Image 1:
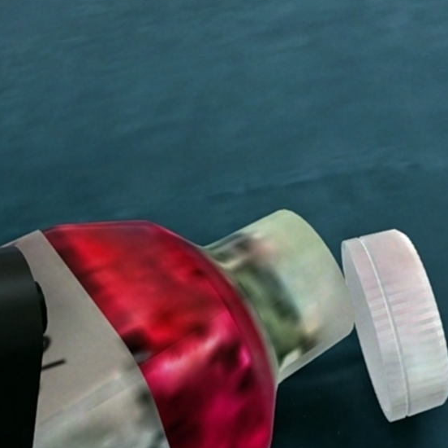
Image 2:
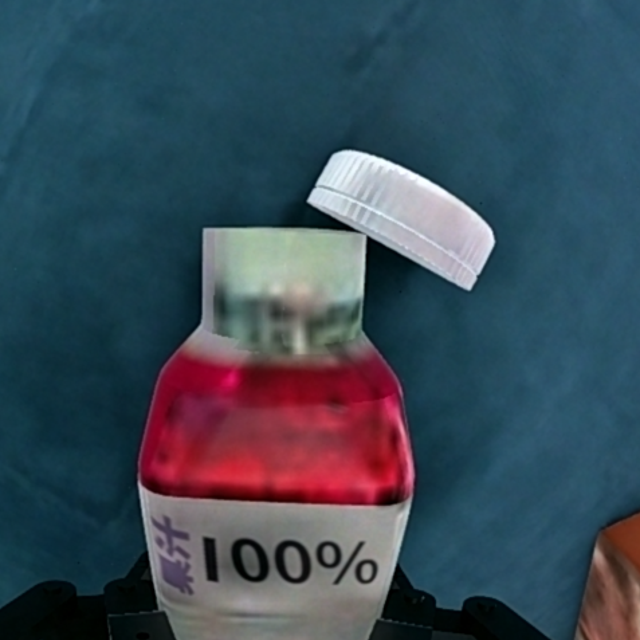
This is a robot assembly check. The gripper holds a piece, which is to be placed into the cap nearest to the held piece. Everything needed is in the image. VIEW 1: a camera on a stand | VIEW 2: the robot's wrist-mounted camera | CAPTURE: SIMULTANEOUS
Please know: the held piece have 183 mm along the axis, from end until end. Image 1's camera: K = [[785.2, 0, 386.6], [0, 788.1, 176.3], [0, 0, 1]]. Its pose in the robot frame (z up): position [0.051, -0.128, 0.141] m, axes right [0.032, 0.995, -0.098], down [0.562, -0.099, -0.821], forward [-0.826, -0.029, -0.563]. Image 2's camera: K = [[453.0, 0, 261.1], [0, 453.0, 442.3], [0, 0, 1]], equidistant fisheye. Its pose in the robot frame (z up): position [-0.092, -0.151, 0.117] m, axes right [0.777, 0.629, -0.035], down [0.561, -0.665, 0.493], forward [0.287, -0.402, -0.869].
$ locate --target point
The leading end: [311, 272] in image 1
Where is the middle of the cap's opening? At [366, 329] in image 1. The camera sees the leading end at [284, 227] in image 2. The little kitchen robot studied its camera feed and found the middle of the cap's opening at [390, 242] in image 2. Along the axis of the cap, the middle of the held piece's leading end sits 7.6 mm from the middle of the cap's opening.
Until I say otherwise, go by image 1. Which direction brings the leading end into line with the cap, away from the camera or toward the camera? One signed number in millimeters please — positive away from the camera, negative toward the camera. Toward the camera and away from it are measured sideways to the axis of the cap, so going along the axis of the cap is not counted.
-15
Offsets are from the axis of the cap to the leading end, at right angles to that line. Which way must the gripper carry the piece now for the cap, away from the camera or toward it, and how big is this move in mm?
Toward the camera, 15 mm.
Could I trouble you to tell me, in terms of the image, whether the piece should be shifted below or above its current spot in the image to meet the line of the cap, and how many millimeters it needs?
Below, 15 mm
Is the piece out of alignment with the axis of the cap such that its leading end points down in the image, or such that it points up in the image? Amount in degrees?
Up, 15°
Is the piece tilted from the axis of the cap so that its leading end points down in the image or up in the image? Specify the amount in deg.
Up, 15°
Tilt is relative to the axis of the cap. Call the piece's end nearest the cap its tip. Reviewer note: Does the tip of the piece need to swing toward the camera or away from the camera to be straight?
The tip needs to swing 18° toward the camera.
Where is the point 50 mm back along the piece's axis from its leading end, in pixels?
[111, 389]
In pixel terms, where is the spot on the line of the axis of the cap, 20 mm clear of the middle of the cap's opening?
[274, 354]
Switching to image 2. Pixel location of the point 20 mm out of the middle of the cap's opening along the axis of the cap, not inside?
[346, 321]
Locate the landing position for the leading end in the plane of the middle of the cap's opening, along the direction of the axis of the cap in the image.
[301, 195]
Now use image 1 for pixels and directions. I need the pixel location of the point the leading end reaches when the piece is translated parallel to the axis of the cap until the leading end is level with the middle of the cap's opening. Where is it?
[343, 264]
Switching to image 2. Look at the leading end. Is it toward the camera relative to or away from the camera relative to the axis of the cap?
Toward
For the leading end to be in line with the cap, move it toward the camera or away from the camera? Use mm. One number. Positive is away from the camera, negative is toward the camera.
4
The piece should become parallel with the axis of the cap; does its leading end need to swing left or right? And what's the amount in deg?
Right, 24°
